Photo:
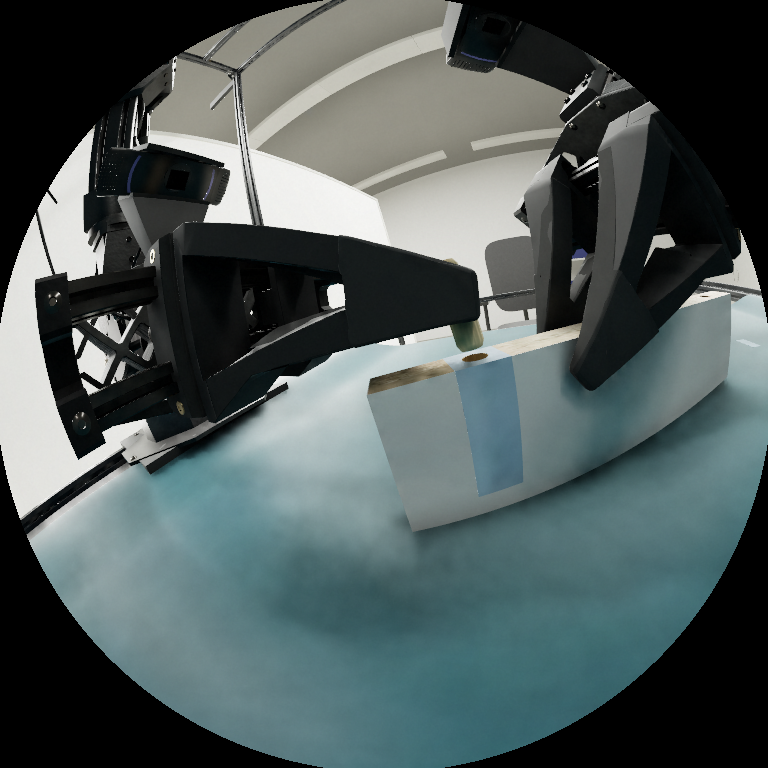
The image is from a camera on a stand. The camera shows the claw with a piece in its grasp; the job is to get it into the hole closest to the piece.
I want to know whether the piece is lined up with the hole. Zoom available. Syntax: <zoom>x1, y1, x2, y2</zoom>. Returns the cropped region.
<zoom>420, 290, 520, 390</zoom>
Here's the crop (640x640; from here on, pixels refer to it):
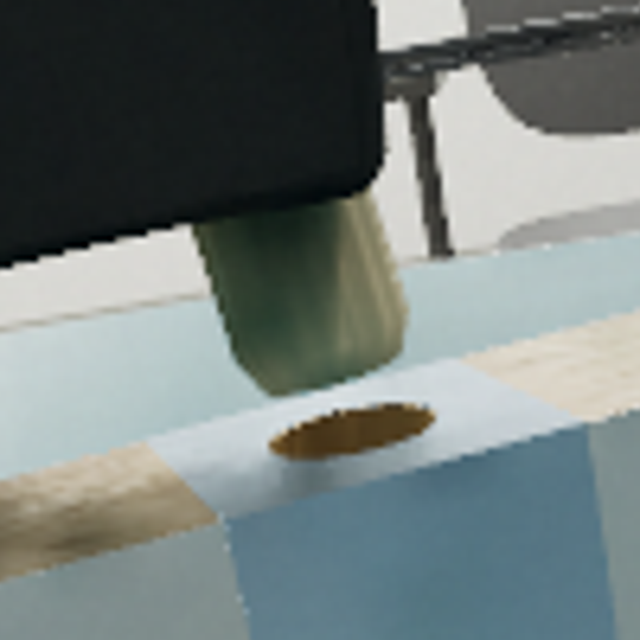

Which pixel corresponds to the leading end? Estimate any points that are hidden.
(332, 370)

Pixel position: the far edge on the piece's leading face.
(329, 352)

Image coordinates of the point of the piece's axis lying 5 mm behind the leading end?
(297, 260)

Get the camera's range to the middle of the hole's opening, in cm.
8.0 cm

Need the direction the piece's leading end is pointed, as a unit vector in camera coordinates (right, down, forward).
[0.36, 0.91, 0.22]

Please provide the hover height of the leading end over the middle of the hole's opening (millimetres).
3.8 mm

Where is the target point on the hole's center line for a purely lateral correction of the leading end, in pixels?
(337, 350)

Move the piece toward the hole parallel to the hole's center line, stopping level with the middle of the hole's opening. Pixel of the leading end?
(347, 454)

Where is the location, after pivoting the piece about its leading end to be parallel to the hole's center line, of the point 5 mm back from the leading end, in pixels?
(310, 257)

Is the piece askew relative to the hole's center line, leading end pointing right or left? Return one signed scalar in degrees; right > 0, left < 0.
6

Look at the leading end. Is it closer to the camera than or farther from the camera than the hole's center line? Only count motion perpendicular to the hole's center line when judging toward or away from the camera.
Closer
